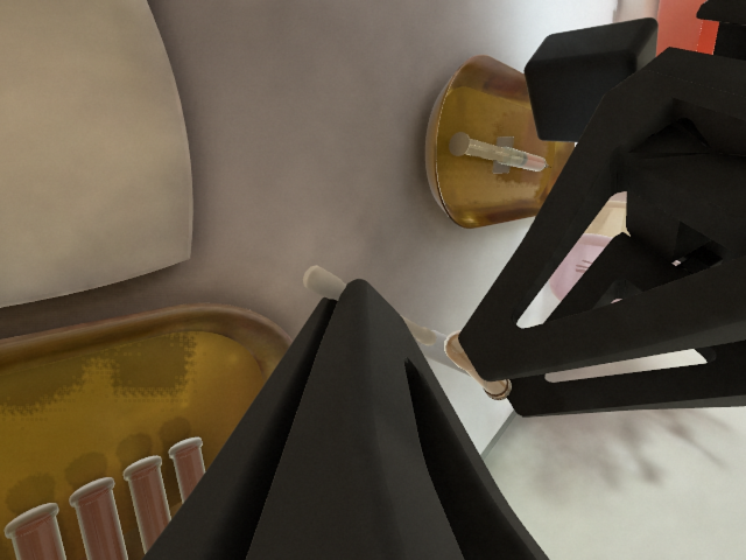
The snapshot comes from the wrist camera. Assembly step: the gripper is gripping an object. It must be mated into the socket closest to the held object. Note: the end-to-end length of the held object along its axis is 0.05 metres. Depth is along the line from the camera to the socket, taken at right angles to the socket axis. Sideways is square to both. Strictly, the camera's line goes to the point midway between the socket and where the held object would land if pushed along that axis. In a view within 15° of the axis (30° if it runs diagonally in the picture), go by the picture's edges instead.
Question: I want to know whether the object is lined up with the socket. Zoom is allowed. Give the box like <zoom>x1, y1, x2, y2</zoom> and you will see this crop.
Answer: <zoom>380, 270, 500, 390</zoom>
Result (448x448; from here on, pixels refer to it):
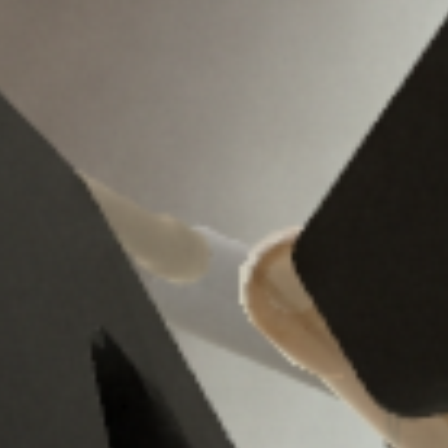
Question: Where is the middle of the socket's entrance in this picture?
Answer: (296, 282)
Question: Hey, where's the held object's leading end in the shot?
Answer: (184, 256)
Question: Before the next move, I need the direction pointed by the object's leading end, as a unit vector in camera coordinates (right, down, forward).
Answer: [0.48, 0.32, 0.82]
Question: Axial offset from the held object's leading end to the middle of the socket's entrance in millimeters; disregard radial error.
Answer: 10 mm
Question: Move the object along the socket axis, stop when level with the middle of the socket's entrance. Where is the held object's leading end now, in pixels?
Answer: (242, 306)
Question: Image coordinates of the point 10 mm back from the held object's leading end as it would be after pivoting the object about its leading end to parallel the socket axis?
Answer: (117, 198)
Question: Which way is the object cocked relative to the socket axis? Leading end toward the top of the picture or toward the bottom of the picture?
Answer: Up
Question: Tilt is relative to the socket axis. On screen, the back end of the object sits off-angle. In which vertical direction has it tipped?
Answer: Down
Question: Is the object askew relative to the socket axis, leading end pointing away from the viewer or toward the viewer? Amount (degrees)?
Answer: Away, 13.5°
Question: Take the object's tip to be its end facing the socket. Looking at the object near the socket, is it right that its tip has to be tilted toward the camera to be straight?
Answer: Yes
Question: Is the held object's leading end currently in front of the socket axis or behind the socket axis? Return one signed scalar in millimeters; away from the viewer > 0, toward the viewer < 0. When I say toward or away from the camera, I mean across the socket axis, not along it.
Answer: 2
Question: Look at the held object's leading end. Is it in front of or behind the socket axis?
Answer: Behind
